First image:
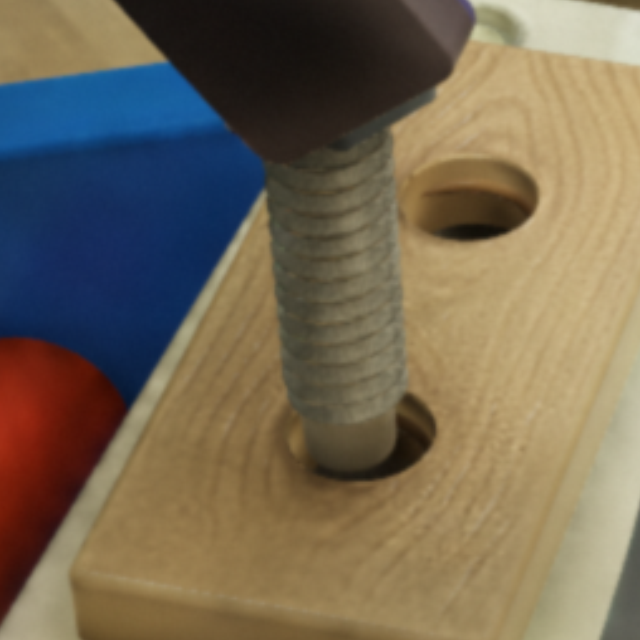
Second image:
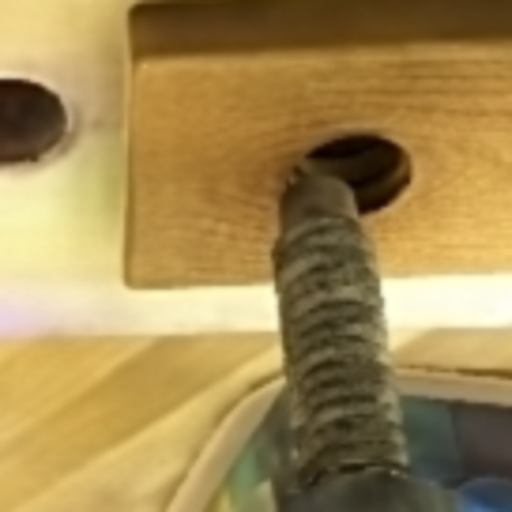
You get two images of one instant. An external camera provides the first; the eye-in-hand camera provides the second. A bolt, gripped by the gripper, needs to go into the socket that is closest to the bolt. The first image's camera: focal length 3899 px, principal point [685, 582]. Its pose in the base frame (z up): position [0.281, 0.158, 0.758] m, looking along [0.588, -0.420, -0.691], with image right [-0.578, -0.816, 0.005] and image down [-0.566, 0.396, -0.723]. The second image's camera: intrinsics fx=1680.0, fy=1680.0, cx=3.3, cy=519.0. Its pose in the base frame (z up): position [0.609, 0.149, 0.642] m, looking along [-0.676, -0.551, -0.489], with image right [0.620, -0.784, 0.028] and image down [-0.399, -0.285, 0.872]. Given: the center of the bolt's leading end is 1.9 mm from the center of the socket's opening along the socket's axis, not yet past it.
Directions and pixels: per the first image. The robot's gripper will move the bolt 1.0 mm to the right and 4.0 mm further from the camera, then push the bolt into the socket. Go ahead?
Yes. It's already straight, so go ahead.
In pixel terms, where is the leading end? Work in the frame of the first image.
[350, 445]
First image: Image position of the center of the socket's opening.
[360, 431]
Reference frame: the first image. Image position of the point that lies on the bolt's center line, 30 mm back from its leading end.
[330, 190]
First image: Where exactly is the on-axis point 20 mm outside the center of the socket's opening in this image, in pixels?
[348, 264]
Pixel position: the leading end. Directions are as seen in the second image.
[315, 196]
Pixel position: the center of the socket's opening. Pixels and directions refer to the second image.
[350, 178]
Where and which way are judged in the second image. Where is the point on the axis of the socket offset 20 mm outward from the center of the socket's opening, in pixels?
[374, 322]
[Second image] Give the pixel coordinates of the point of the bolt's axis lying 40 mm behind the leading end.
[356, 503]
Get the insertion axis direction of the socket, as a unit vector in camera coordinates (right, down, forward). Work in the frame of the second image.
[-0.03, -0.87, 0.49]
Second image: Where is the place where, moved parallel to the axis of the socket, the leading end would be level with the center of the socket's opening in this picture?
[313, 183]
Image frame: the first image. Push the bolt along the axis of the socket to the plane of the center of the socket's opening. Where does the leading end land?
[352, 460]
